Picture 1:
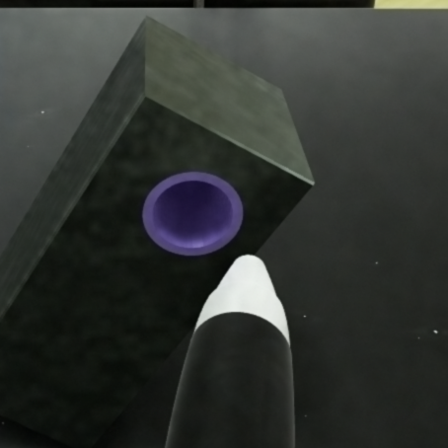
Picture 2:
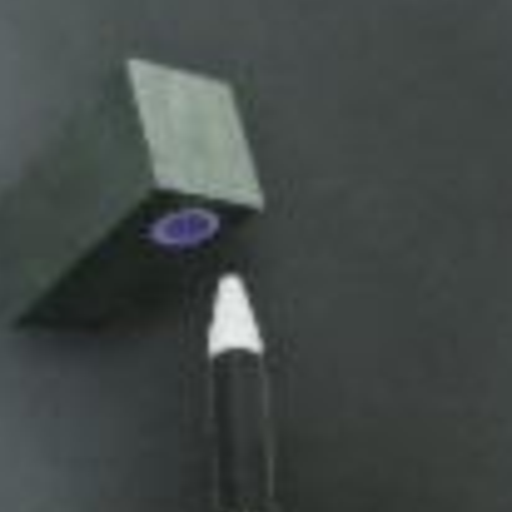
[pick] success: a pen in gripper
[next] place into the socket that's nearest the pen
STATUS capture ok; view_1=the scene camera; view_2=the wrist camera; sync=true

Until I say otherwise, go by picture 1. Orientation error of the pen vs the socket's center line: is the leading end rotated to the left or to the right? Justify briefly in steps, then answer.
Leading end at [249, 267]
20 mm back along its center line: [238, 360]
If it were straight, that would be at [269, 379]
The difference has a component of 27.8 px to the left
At about 9.76 px/mm, that's 27.8 / 9.76 = 2.8 mm
Its back end leans asin(2.8 / 20) = 8° that way, so its leading end points to the right
Answer: right
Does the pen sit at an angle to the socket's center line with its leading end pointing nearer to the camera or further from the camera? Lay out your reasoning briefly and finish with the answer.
If it were straight, the pen would be seen about 36° from end-on
It's seen about 29° from end-on
Its back end leans 36 - 29 = 7° nearer to the camera, so its leading end points further from the camera
Answer: further
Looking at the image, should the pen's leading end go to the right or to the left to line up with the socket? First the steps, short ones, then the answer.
Leading end at [249, 267], socket at [192, 215]
Gap along the axis ≈ 14.4 mm
Pushed straight in, it lands at [238, 208]
Its miss has a component of 46.5 px to the right
Scale that way ≈ 7.1 px/mm
Offset = 46.5 / 7.1 = 6.5 mm
Answer: left
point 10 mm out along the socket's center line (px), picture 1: [195, 254]
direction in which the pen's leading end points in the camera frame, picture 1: [0.28, -0.42, 0.86]
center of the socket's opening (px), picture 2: [184, 227]
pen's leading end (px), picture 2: [229, 280]
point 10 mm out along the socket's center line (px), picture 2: [194, 268]
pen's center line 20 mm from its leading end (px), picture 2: [236, 365]
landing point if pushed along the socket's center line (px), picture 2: [215, 221]
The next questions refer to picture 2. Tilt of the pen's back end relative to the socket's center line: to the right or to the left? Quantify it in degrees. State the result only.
8° left
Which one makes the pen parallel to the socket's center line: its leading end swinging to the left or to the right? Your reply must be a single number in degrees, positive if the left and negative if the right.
8
